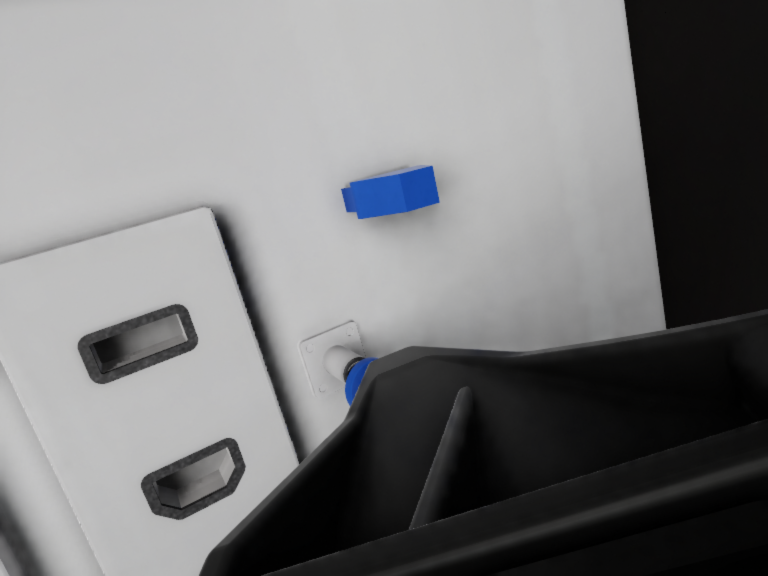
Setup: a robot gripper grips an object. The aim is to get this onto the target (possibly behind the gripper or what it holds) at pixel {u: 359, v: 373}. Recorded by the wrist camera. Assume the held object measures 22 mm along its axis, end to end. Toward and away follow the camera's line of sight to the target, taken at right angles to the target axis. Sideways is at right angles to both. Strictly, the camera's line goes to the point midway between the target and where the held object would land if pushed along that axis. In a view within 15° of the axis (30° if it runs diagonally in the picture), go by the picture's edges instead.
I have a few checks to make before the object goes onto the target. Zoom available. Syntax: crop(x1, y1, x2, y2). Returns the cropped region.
crop(320, 340, 420, 440)
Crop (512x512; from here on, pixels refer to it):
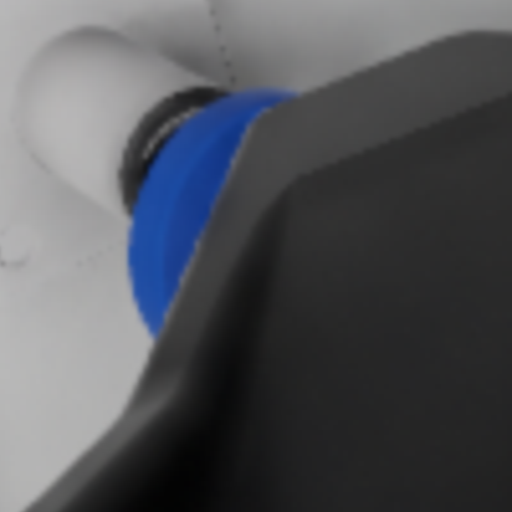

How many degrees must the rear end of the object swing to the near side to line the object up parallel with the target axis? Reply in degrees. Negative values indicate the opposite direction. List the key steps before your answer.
Leading end at (252, 233)
10 mm back along its center line: (367, 275)
If it were straight, that would be at (347, 293)
The difference has a component of 8.3 px to the far side
At about 18.25 px/mm, that's 8.3 / 18.25 = 0.5 mm
Its rear end leans asin(0.5 / 10) = 3° that way, so its leading end points to the near side
Answer: 3

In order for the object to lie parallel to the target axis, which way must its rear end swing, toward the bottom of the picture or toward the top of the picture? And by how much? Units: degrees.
Down, 7°

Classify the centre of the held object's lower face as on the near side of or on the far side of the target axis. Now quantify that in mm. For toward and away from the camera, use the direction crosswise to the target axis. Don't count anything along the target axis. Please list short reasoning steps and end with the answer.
Leading end at (252, 233), target at (200, 171)
Gap along the axis ≈ 4.2 mm
Pushed straight on, it lands at (216, 210)
Its miss has a component of 33.3 px to the far side
Scale that way ≈ 17.23 px/mm
Offset = 33.3 / 17.23 = 1.9 mm
Answer: Far side, 1.9 mm

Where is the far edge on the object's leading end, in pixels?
(355, 297)

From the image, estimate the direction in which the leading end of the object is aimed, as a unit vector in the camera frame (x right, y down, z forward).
[-0.55, -0.04, 0.83]

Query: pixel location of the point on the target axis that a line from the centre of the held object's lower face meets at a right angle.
(237, 193)
